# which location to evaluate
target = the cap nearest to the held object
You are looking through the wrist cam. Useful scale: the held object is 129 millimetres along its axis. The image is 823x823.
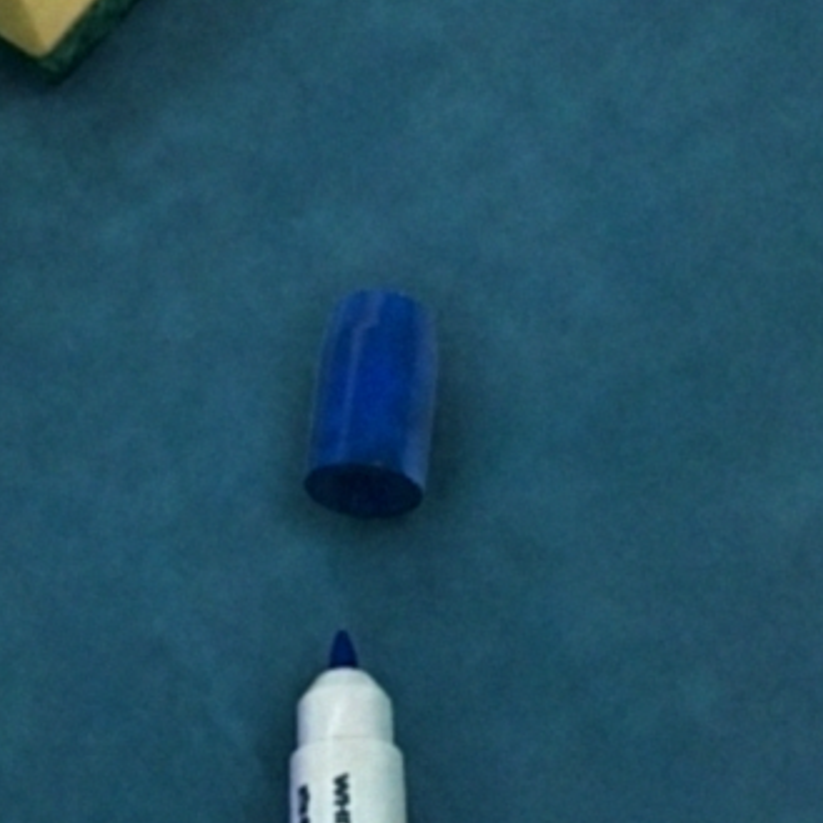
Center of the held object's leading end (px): (341, 634)
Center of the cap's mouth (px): (363, 493)
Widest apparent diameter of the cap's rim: 87 px
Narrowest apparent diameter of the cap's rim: 39 px
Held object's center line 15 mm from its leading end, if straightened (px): (330, 734)
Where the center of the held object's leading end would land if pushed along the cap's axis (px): (360, 468)
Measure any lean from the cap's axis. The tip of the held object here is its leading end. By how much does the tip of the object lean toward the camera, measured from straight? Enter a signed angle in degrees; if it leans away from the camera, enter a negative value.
-15°
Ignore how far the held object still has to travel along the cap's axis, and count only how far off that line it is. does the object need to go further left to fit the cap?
no
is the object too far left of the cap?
yes
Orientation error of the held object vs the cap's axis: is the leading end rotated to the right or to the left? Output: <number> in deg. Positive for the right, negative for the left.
-7
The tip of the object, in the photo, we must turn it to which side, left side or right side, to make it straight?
right
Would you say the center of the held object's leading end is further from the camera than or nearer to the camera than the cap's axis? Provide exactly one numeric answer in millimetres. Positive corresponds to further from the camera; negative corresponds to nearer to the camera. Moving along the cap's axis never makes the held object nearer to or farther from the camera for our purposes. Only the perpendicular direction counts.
-8.2
